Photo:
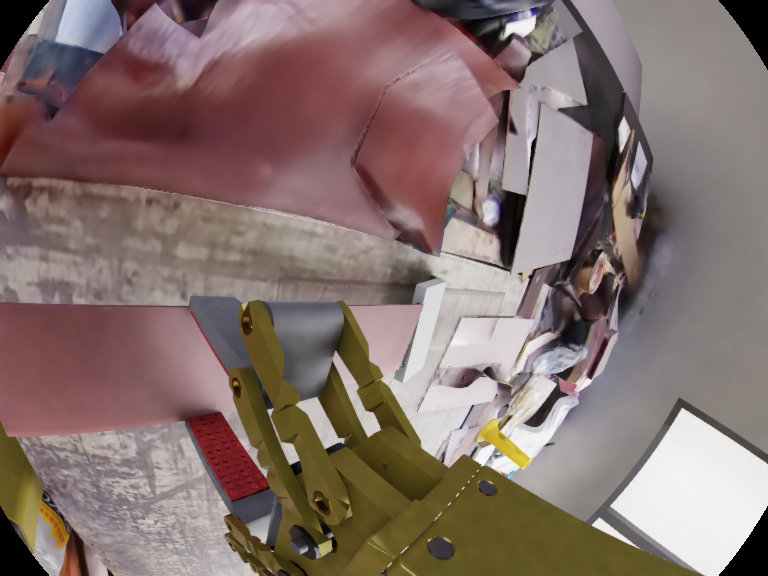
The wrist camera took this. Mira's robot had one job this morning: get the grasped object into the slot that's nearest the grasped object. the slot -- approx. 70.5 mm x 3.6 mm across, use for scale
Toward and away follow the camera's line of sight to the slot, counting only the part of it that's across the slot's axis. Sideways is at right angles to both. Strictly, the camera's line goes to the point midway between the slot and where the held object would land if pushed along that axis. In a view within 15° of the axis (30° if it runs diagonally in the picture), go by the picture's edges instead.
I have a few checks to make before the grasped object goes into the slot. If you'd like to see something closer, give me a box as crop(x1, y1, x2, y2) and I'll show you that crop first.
crop(110, 170, 510, 570)
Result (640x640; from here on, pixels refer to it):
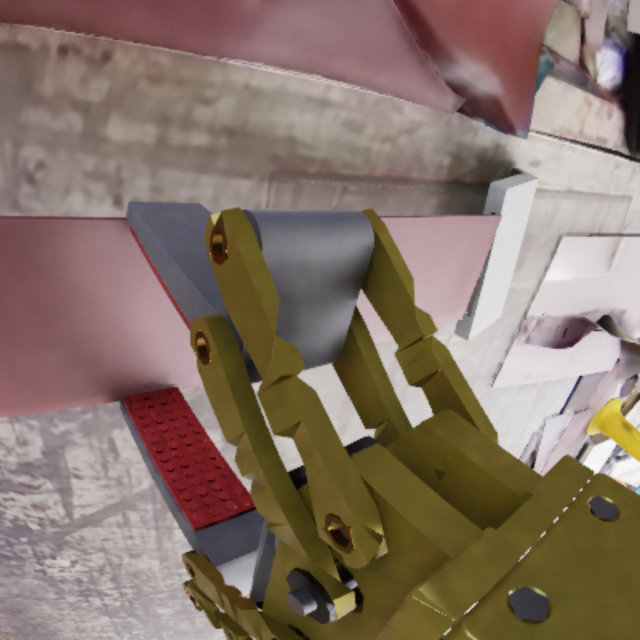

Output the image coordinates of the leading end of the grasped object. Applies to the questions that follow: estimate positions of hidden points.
(481, 268)

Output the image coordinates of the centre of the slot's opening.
(480, 266)

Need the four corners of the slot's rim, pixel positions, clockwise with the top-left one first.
(490, 211), (496, 213), (470, 317), (465, 314)

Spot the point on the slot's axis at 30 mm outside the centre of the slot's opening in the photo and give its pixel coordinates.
(452, 282)

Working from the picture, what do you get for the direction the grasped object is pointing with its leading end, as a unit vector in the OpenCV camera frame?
[0.61, 0.03, 0.79]

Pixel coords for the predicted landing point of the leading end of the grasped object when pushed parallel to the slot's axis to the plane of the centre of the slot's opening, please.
(488, 264)

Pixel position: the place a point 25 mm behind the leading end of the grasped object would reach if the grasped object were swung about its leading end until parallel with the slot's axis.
(458, 281)

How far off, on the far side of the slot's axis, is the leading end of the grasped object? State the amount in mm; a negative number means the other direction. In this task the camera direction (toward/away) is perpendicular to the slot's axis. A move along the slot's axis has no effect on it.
-5.8

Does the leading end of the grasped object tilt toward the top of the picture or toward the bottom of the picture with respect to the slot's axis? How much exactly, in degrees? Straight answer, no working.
11 deg down

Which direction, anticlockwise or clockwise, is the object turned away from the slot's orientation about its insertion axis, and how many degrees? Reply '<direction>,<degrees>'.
clockwise,4

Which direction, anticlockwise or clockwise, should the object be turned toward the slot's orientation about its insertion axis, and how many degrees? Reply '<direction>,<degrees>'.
anticlockwise,4
